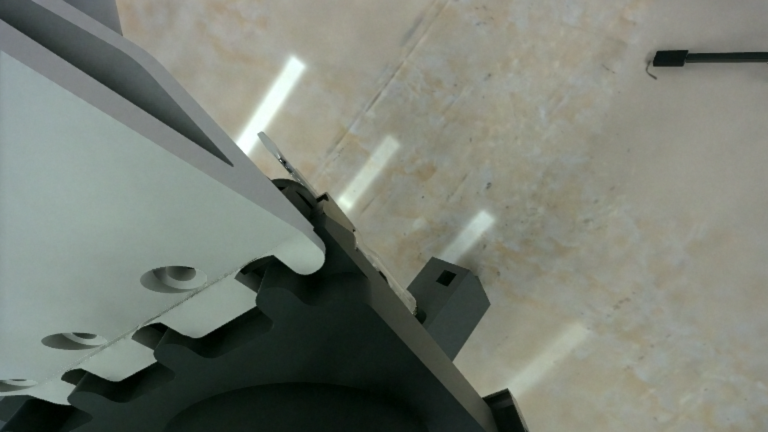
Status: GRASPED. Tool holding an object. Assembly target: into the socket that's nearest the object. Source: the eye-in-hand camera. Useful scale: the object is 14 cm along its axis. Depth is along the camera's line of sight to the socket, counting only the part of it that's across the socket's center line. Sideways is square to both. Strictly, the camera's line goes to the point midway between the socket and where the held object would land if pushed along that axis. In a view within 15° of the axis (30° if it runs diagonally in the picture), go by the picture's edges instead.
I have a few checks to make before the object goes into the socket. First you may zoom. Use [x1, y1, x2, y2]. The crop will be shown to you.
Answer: [360, 280, 460, 380]
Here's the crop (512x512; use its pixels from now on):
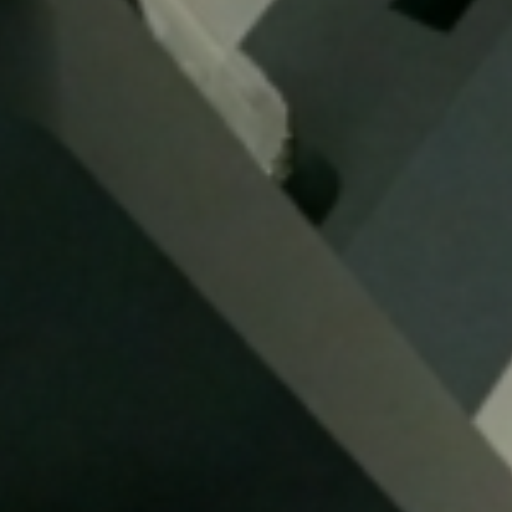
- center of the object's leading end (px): (259, 160)
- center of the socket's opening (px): (283, 196)
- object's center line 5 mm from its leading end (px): (241, 139)
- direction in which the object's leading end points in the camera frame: [0.50, 0.70, 0.51]
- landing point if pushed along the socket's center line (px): (280, 186)
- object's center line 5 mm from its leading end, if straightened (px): (241, 138)
